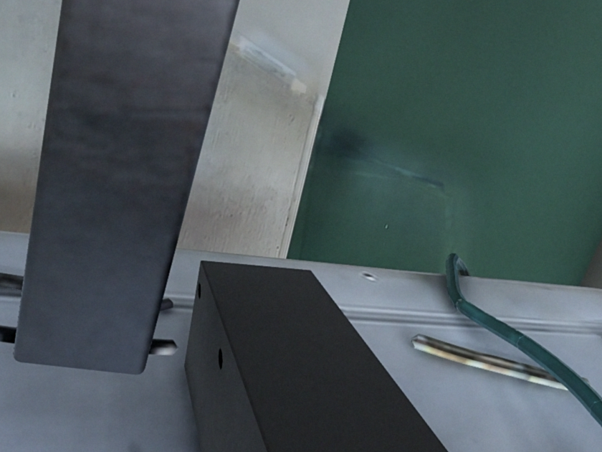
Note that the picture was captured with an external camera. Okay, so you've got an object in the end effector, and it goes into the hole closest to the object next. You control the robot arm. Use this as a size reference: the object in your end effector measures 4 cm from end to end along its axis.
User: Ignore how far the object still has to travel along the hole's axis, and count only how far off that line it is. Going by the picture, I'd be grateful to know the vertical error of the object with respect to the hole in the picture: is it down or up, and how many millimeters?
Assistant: Up, 2 mm

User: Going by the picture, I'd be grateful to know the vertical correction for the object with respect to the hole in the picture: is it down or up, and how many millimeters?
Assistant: Down, 2 mm

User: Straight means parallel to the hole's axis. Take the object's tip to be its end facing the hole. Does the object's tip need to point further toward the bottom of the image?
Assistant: No

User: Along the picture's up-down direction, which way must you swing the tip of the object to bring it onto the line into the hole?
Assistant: Upward

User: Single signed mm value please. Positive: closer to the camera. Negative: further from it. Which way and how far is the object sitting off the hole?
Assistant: -4

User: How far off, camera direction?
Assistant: 4 mm too far from the camera.
